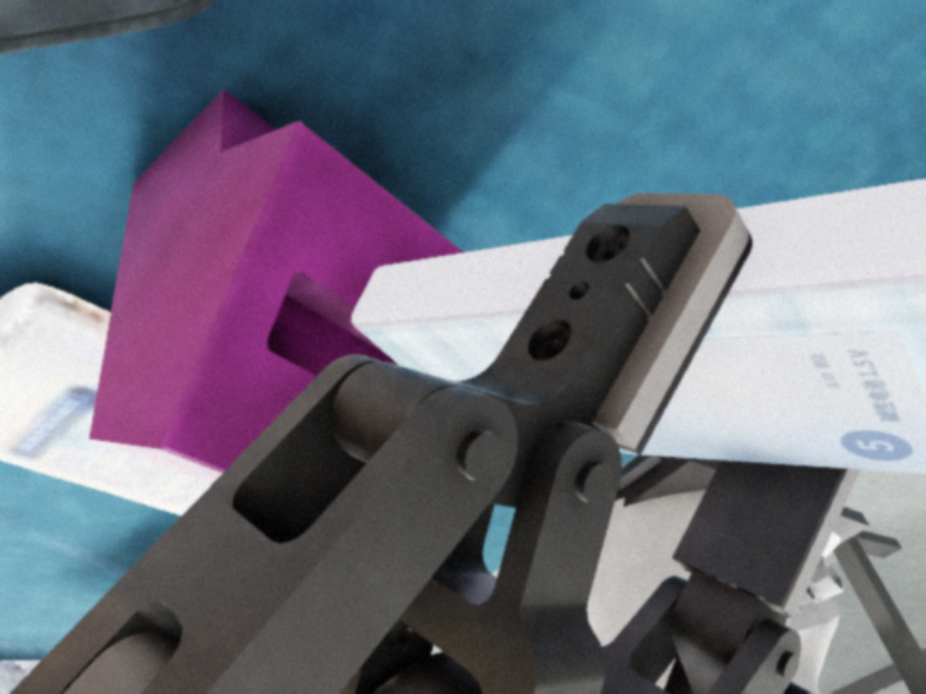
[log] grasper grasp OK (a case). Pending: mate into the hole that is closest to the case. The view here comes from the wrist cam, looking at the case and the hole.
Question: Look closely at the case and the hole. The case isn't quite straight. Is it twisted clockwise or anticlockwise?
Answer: clockwise

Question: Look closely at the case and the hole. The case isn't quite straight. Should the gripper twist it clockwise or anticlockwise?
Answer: anticlockwise

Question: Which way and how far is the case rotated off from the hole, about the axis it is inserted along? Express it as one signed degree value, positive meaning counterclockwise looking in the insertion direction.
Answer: -9°

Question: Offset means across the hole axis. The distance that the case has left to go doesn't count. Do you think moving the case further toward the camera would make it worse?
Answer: No

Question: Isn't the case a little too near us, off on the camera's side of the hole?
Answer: No

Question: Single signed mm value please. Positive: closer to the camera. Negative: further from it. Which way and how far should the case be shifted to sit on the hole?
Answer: 4
